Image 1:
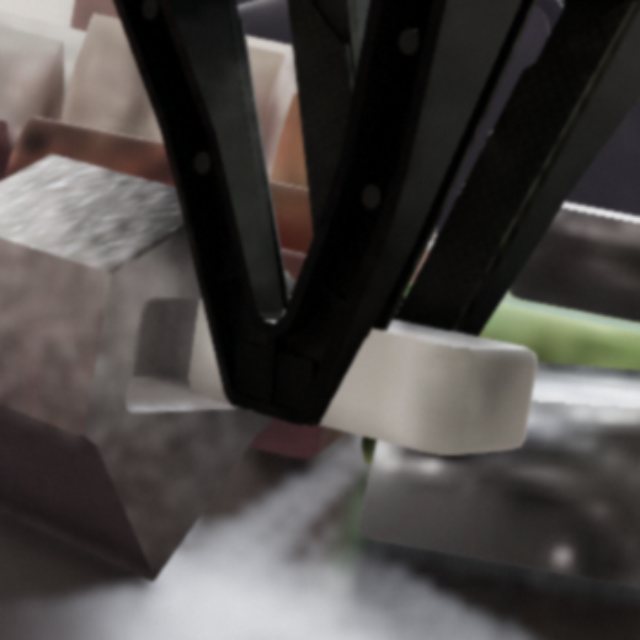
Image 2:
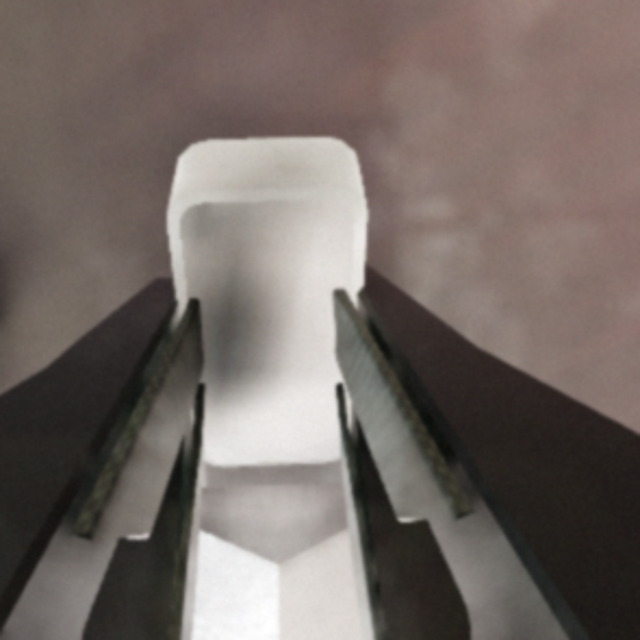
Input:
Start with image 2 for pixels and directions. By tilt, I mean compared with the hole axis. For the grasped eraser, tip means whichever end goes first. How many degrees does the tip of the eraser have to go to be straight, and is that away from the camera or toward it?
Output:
4°, toward the camera
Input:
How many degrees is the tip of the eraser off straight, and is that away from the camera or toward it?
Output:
4°, away from the camera
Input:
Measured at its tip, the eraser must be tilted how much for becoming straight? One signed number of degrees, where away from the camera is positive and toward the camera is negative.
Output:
-4°
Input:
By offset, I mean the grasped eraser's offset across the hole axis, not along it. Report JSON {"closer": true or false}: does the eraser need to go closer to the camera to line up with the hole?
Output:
{"closer": false}
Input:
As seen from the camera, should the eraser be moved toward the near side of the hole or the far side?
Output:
far
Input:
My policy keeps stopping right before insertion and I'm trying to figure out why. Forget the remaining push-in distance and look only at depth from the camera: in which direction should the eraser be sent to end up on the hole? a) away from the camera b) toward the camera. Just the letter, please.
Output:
a
